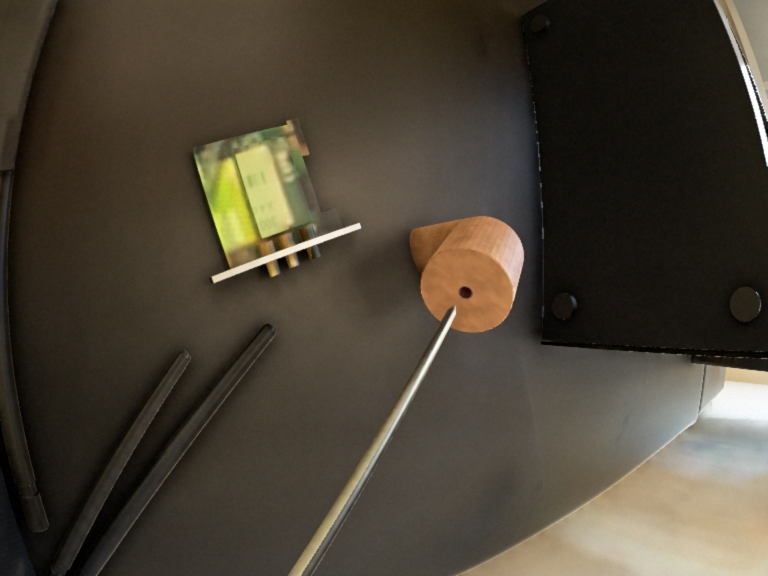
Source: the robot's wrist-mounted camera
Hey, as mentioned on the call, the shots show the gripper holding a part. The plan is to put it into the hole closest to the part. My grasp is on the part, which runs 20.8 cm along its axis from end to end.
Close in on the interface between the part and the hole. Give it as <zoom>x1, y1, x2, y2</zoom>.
<zoom>400, 260, 500, 360</zoom>
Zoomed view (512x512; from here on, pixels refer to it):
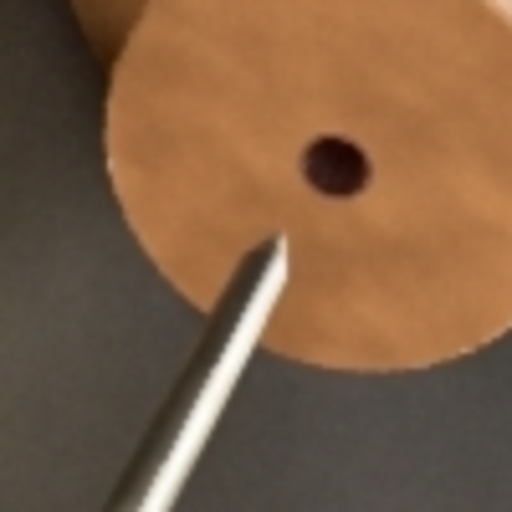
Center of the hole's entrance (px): (335, 167)
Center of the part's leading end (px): (278, 237)
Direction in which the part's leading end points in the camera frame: [0.38, -0.41, 0.83]
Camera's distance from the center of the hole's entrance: 17.9 cm
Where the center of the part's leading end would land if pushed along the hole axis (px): (316, 163)
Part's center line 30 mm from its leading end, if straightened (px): (167, 448)
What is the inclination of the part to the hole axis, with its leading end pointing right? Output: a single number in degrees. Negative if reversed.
-0.1
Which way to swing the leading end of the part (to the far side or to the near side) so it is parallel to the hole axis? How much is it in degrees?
Near side, 4.0°
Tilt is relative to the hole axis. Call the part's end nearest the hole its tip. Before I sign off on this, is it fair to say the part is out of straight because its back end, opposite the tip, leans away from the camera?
No
